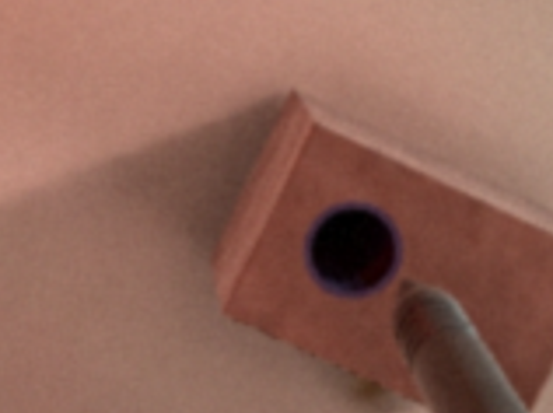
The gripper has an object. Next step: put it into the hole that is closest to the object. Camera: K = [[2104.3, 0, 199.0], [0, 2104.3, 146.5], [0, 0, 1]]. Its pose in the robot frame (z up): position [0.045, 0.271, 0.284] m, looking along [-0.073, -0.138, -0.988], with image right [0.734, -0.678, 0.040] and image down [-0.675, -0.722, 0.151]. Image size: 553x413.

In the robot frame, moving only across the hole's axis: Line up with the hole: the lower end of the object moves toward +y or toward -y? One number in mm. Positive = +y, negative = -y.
5.1
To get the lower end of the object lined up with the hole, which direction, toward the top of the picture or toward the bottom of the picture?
Up
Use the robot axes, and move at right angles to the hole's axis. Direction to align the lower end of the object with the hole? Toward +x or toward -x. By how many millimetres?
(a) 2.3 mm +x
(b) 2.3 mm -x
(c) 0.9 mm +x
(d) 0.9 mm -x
b
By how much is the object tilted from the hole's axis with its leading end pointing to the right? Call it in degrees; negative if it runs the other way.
-1.3
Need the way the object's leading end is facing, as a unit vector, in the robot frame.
[0.03, 0.07, -1.00]
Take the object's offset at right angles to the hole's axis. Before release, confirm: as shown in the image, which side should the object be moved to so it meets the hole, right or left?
Left
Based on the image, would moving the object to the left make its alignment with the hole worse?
No
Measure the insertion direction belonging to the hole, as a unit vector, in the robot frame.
[0.00, 0.00, -1.00]
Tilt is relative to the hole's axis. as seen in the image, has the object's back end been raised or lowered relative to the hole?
it's been lowered.
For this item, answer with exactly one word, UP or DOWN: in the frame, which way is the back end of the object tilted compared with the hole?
DOWN
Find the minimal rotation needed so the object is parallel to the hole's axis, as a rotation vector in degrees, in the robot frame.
[-4, 2, 0]
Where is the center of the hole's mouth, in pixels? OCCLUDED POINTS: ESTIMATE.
[353, 250]
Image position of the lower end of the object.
[403, 281]
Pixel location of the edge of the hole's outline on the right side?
[395, 250]
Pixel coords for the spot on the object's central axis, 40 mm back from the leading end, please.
[466, 394]
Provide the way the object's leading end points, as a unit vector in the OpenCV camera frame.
[-0.06, -0.22, 0.97]
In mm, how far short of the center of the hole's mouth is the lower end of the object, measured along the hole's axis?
Can't tell exactly from nearly end-on: roughly 0 to 20 mm. A look from the side would settle it.
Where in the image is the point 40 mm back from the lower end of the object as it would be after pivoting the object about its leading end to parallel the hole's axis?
[458, 367]
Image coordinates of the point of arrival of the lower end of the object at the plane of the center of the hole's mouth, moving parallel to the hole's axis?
[394, 267]
